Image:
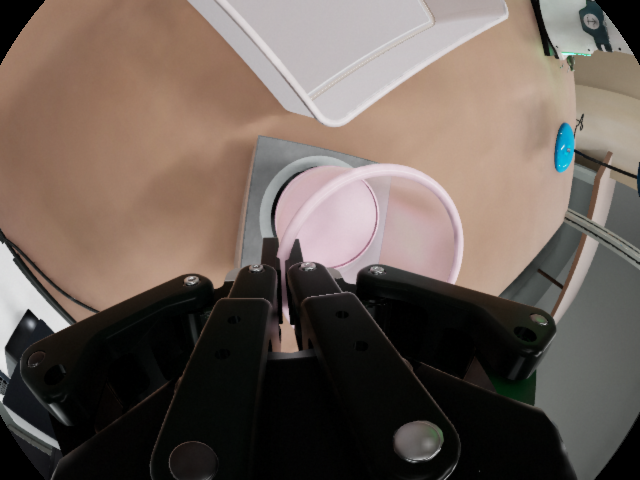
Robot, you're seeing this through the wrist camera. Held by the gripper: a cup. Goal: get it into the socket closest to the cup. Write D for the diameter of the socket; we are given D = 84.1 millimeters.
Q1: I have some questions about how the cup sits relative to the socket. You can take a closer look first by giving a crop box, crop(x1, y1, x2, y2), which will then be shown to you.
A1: crop(200, 130, 400, 330)
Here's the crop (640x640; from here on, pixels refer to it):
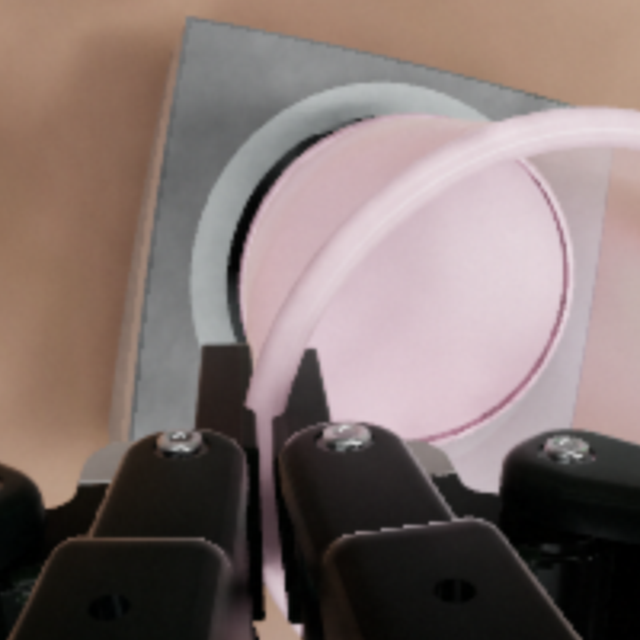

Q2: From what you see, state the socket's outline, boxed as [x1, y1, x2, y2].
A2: [227, 116, 536, 446]

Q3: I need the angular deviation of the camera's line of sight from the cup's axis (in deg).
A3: 20°

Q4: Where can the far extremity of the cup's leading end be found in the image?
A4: (561, 315)

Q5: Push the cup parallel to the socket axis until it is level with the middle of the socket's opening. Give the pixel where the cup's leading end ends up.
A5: (395, 283)

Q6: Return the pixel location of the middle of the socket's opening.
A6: (392, 283)

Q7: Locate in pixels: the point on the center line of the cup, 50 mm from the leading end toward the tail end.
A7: (479, 350)

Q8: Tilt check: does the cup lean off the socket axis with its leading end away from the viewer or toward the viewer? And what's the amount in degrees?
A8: Away, 5°

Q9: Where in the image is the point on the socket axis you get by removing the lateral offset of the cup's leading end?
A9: (407, 285)

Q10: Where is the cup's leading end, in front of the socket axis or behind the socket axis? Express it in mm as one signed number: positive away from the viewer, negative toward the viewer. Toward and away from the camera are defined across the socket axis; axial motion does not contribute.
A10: 0.9

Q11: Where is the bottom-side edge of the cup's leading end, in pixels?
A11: (375, 443)

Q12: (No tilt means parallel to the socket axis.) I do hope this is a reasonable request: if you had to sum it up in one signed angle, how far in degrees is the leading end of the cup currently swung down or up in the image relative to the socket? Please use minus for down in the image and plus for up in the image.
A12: +11°

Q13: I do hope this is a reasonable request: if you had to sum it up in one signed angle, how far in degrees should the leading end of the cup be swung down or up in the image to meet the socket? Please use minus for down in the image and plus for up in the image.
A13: -11°

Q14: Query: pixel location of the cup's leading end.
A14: (411, 286)

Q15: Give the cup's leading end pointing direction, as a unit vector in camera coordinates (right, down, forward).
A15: [-0.22, -0.31, 0.93]

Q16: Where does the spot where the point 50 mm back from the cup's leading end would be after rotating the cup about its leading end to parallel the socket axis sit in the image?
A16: (511, 304)

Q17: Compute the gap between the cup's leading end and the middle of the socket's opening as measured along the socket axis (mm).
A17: 10.6 mm

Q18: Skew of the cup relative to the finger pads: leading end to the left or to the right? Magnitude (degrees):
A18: Left, 2°
